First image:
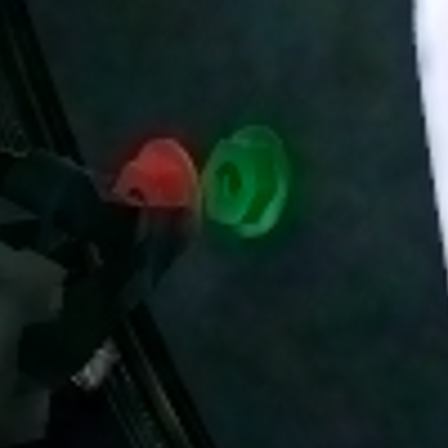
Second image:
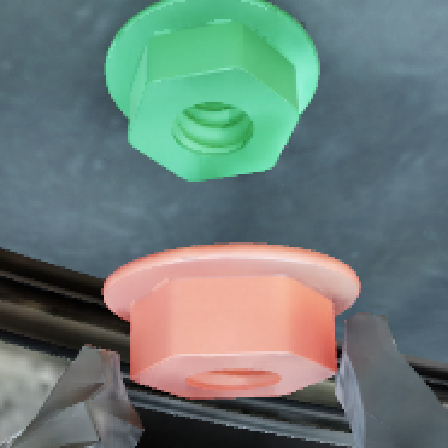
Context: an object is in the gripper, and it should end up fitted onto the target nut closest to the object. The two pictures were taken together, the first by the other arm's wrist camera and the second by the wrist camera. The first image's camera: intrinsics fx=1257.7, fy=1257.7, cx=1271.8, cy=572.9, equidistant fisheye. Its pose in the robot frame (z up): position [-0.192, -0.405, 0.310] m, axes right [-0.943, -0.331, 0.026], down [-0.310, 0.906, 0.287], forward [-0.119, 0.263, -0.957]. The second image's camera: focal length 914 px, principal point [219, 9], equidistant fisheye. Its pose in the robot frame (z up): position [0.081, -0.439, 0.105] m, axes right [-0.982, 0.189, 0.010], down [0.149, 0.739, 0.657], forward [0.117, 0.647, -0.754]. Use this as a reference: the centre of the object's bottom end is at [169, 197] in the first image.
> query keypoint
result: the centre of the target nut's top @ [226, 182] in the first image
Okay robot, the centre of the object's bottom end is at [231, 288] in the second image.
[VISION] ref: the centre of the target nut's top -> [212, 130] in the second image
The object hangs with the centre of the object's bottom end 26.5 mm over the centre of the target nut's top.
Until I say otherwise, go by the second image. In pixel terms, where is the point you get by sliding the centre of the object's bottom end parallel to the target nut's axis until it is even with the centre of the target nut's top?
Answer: [228, 139]
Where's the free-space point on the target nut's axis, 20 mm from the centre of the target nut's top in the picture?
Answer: [213, 240]
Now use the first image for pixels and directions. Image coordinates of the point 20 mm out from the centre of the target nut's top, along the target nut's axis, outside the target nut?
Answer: [182, 186]
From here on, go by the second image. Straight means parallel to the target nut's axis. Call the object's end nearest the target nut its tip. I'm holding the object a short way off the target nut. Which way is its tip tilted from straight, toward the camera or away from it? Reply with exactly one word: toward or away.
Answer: toward
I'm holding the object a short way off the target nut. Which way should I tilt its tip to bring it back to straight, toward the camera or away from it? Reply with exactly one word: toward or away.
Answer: away
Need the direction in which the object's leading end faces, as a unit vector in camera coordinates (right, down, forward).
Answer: [-0.02, -0.80, 0.59]
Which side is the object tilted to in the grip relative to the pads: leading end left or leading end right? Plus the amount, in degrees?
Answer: right, 0.3°
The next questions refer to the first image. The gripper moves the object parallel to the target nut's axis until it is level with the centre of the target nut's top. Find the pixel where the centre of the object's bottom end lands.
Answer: [229, 192]
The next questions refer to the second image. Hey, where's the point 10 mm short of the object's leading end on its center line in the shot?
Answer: [233, 359]
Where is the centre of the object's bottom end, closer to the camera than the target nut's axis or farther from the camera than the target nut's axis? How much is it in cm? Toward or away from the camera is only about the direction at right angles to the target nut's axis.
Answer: farther, 0.21 cm
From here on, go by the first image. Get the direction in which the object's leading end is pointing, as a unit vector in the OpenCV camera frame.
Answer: [0.08, -0.46, 0.88]
